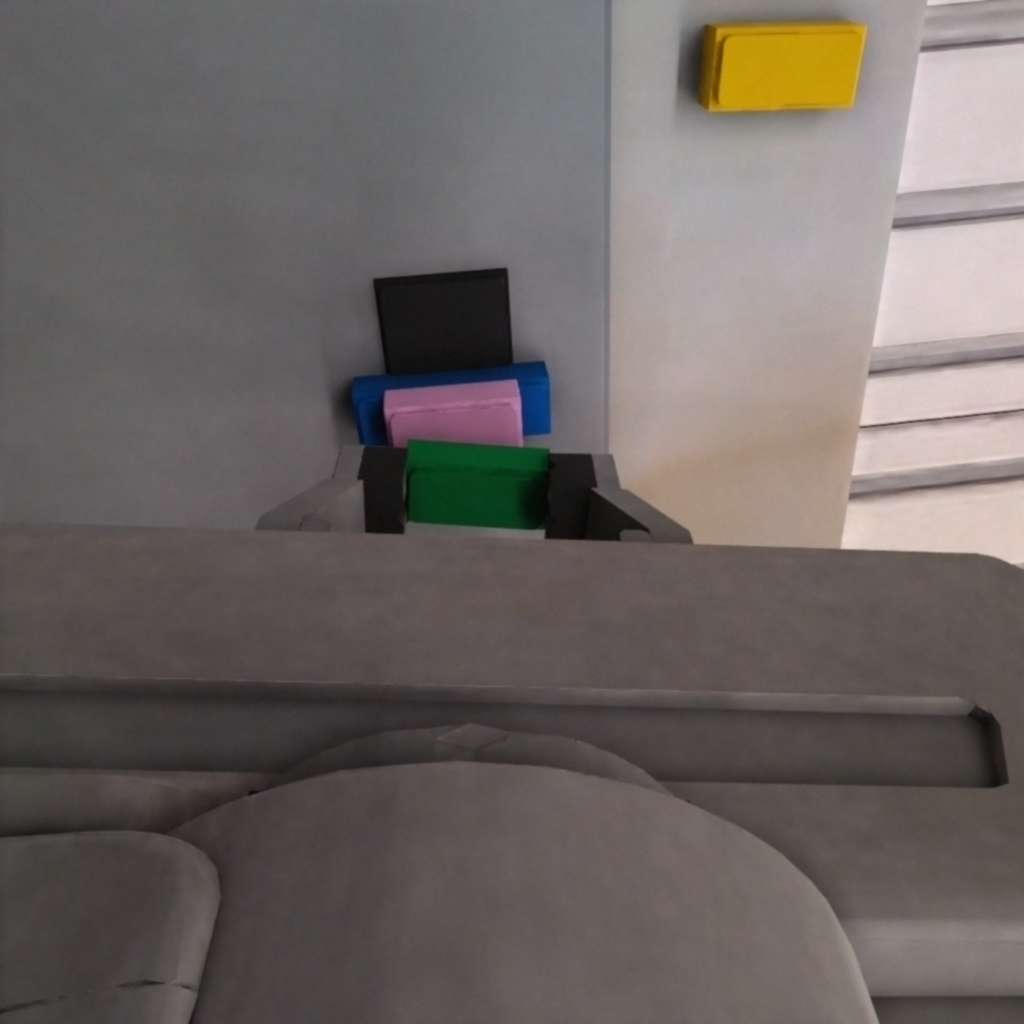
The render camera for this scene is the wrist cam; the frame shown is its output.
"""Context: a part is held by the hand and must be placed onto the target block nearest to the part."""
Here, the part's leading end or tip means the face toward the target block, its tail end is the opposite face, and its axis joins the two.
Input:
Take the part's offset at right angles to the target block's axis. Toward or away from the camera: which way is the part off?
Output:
Away from the camera
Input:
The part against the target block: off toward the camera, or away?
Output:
away
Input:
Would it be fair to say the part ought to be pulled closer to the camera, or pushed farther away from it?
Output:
pulled
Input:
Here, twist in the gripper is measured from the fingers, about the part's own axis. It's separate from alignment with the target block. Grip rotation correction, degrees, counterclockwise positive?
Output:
+2.1°
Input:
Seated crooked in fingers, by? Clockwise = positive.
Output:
+2.1°
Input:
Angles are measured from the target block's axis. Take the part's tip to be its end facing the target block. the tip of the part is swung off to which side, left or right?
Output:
right
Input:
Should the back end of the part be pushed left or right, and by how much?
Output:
Right, 4.5°
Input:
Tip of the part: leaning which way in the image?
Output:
Right
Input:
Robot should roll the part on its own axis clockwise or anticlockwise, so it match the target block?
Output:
anticlockwise
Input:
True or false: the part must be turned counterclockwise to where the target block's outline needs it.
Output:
True
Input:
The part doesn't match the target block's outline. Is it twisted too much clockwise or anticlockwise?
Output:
clockwise
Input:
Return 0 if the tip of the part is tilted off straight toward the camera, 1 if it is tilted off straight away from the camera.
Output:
0
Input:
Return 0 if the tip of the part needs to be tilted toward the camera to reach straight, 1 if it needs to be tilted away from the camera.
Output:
1
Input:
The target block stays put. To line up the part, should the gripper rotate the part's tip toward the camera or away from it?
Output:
Rotate the tip 1.7° away from the camera.
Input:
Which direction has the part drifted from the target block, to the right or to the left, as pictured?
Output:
It has drifted to the right.
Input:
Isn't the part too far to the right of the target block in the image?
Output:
Yes
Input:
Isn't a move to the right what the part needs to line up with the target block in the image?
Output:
No
